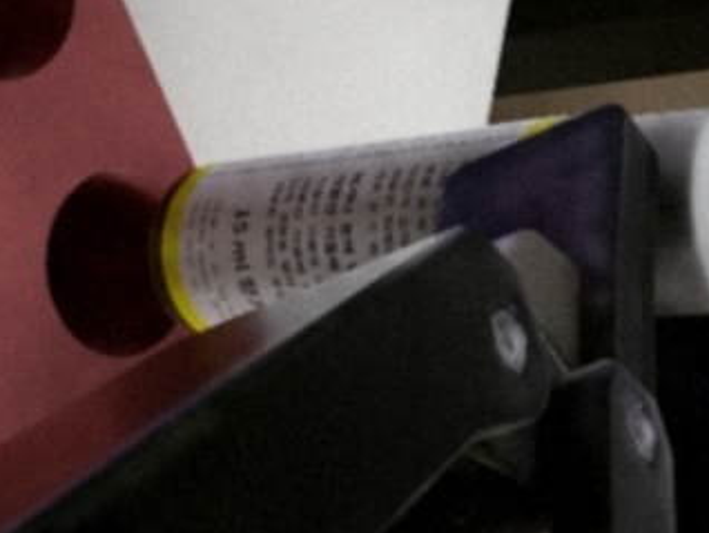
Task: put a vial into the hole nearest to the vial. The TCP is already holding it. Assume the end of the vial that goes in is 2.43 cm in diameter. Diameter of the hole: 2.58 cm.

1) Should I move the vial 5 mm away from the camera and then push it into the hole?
Not yet. That move goes the wrong way. Move the vial 5 mm toward the camera. Then slide it straight in.
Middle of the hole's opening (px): [123, 262]
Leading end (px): [210, 253]
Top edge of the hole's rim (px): [118, 167]
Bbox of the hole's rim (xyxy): [45, 168, 193, 356]
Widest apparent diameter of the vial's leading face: 176 px
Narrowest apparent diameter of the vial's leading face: 128 px
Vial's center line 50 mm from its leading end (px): [518, 230]
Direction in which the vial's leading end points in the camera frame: [-0.79, 0.08, 0.60]
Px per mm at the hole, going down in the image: 7.4
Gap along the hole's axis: 12 mm
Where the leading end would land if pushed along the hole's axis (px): [150, 257]
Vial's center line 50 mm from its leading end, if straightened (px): [517, 233]
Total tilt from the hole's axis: 1°
